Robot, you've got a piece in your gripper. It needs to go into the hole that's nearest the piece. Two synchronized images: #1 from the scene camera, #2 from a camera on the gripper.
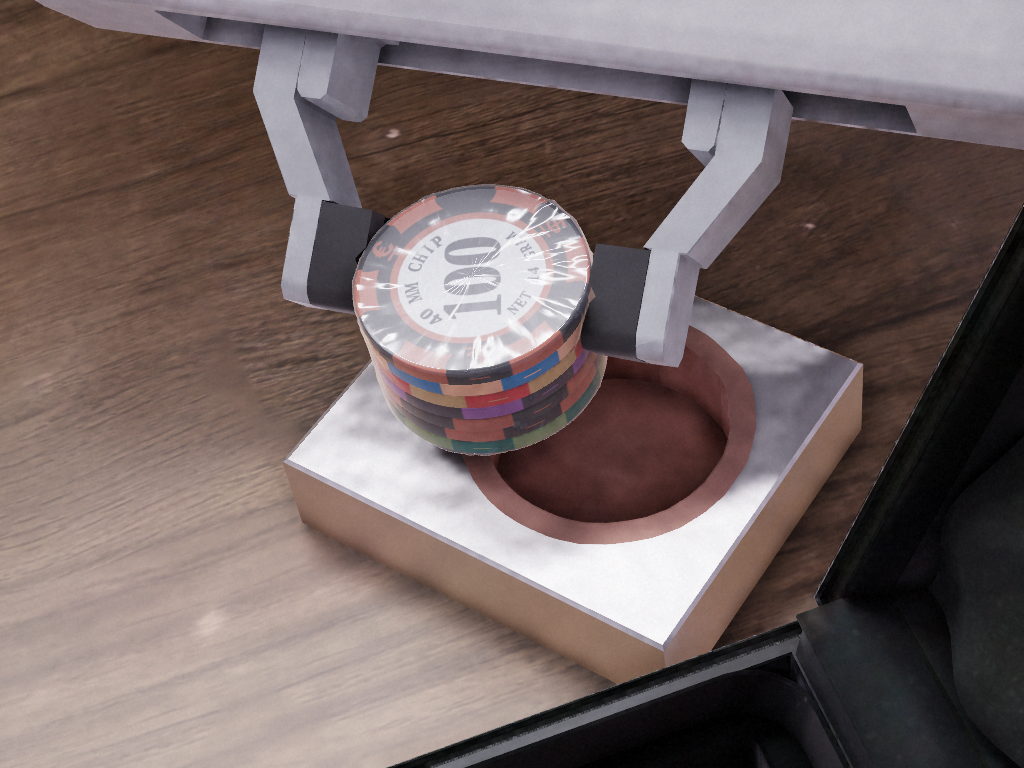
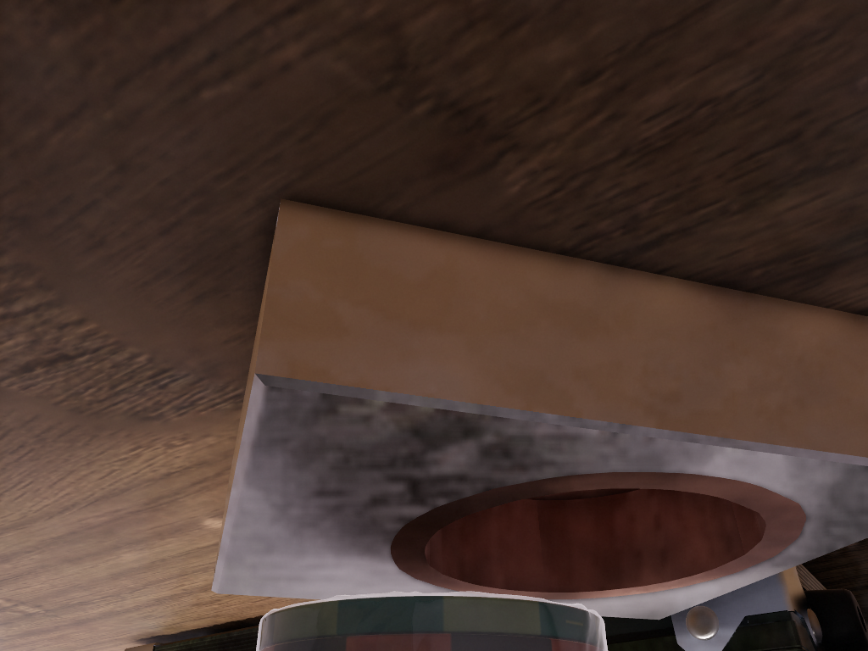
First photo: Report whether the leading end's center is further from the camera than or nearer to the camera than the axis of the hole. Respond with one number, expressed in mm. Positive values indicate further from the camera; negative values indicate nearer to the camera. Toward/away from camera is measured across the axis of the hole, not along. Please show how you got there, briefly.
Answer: The first photo: leading end at (493, 361), hole at (607, 421)
The second photo: leading end at (432, 618), hole at (589, 550)
Let g be the gap along the axis, d the offset away from the first photo's camera, and s the offset to the right in the first photo
s ≈ -18.3 mm
In the first photo it looks 13.1 mm out along the axis: 0.62 g + 0.78 d + 0.03 s = 13.1
In the second photo it looks 6.4 mm out along the axis: 0.96 g - 0.27 d - 0.05 s = 6.4
Solving: g = 8.7 mm, d = 10.6 mm
Final answer: 10.6
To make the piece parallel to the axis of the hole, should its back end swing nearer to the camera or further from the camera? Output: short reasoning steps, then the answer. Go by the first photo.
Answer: If it were straight, the piece would be seen about 40° from end-on
It's seen about 37° from end-on
Its back end leans 40 - 37 = 3° nearer to the camera, so its leading end points further from the camera
Final answer: Further
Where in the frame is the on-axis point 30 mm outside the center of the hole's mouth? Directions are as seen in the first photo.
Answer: (593, 310)
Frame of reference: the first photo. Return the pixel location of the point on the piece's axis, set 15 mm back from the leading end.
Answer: (480, 310)
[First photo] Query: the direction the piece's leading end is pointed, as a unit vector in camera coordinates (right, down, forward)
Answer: [0.14, 0.58, 0.80]
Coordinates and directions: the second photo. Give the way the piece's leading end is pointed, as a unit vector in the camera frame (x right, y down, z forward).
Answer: [0.00, -0.86, 0.51]
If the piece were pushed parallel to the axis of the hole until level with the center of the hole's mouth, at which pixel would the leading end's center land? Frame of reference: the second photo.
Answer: (431, 546)
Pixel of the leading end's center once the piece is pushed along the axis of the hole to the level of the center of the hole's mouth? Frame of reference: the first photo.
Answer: (499, 392)
